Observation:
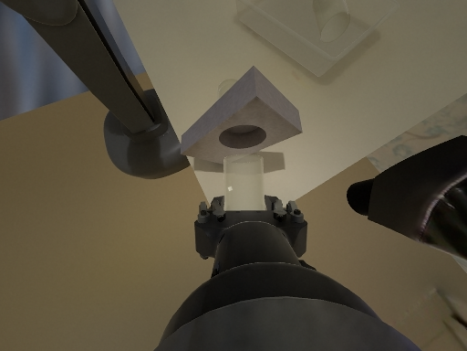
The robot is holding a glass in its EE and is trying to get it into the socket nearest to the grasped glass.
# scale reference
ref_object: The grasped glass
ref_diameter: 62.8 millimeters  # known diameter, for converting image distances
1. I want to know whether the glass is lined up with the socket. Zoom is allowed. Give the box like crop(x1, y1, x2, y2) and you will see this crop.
crop(210, 110, 330, 230)
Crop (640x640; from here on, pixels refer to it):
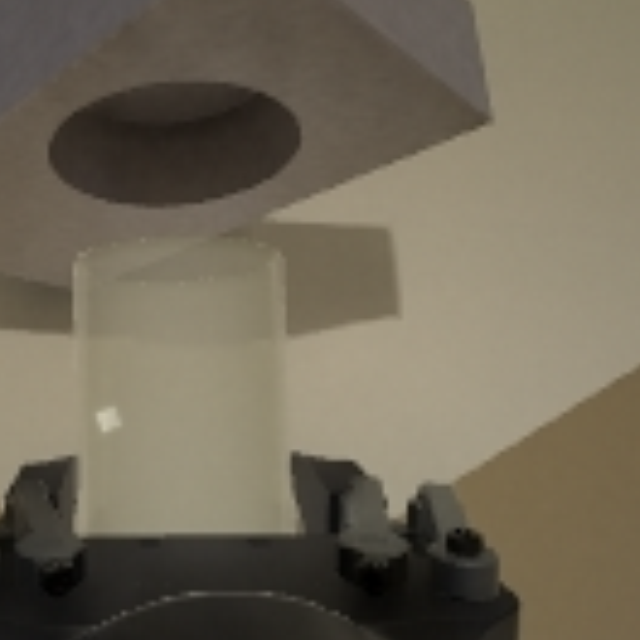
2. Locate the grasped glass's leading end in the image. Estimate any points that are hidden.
[177, 262]
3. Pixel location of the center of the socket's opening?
[173, 153]
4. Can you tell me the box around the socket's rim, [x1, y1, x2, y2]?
[48, 81, 300, 206]
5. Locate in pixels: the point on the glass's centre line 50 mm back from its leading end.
[181, 428]
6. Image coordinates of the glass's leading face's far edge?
[178, 282]
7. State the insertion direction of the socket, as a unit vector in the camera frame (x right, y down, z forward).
[-0.04, -0.97, 0.24]
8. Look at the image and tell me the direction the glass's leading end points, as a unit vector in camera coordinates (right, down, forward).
[-0.02, -0.99, 0.11]
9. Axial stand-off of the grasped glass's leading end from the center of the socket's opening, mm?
18.3 mm
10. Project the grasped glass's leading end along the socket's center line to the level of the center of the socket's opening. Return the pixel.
[173, 206]
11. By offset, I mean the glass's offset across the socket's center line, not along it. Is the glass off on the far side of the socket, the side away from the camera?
Yes
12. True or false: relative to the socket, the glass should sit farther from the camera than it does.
False
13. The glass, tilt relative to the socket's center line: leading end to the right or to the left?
right
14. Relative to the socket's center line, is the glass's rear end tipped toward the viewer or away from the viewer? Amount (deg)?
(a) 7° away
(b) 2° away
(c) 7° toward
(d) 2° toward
a
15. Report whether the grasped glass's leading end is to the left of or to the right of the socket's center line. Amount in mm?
left, 1.0 mm
